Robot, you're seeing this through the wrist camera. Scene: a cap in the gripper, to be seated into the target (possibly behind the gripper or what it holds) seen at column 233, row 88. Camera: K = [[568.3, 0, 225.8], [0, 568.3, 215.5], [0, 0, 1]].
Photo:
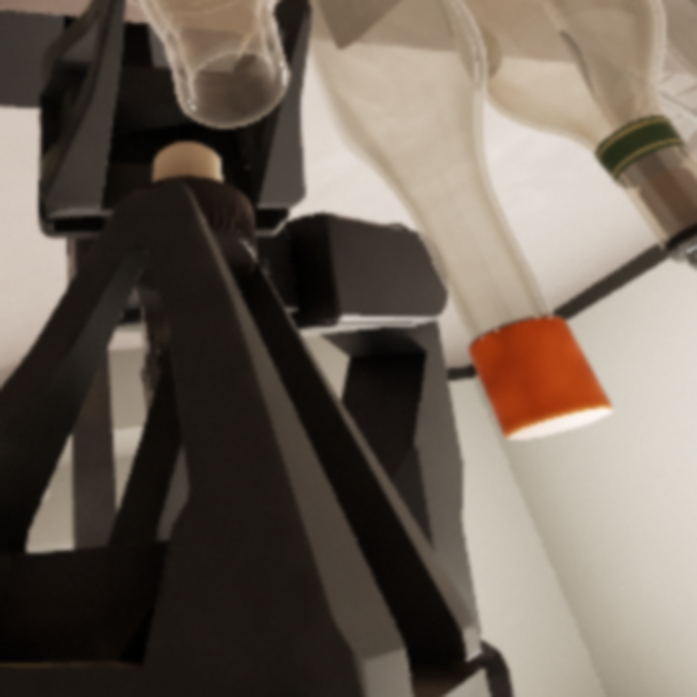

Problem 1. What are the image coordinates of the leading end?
[187, 162]

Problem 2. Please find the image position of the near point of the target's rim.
[228, 54]

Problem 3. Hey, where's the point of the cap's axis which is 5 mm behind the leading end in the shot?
[187, 179]

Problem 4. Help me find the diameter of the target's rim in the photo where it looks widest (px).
88

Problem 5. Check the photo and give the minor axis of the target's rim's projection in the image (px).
64

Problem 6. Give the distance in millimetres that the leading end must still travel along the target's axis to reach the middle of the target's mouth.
26 mm

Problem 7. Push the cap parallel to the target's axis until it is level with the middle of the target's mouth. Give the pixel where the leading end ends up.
[174, 85]

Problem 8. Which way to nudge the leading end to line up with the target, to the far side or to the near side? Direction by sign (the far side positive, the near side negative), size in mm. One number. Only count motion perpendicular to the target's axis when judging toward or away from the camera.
6

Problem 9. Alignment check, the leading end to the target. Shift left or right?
Right

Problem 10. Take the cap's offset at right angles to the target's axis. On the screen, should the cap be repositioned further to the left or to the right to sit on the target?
It should be repositioned further to the right.

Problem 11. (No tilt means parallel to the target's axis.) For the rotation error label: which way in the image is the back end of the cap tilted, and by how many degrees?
Left, 7°

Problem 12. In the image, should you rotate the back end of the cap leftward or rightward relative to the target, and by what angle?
Rightward, 7°

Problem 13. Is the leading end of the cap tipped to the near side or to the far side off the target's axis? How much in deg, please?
2 degrees to the far side
